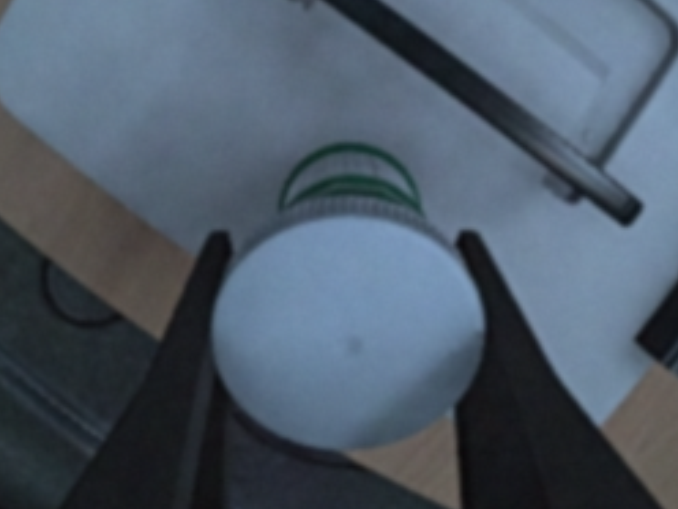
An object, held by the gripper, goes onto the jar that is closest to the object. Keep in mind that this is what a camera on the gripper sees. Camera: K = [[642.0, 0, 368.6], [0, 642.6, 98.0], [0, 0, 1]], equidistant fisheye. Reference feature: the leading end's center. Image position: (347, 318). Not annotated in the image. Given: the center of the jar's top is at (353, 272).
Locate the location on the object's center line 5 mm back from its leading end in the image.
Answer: (347, 332)
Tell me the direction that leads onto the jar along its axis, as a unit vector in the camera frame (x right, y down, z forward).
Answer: [-0.04, -0.08, 1.00]
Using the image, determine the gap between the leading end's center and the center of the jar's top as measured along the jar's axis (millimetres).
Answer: 28 mm
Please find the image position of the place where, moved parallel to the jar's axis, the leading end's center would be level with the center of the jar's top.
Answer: (345, 261)
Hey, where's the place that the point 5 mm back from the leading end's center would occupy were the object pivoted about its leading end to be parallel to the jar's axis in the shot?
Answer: (347, 331)
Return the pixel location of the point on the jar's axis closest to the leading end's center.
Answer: (357, 332)
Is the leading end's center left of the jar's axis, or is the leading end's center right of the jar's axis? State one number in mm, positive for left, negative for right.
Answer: 2
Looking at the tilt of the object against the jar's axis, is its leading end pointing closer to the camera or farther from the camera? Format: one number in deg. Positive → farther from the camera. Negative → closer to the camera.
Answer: -3
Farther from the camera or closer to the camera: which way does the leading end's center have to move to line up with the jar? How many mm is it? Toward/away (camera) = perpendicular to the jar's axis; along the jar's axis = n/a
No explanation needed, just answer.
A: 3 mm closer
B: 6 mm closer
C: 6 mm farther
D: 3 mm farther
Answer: D
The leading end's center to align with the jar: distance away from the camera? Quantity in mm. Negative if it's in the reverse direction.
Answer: 3
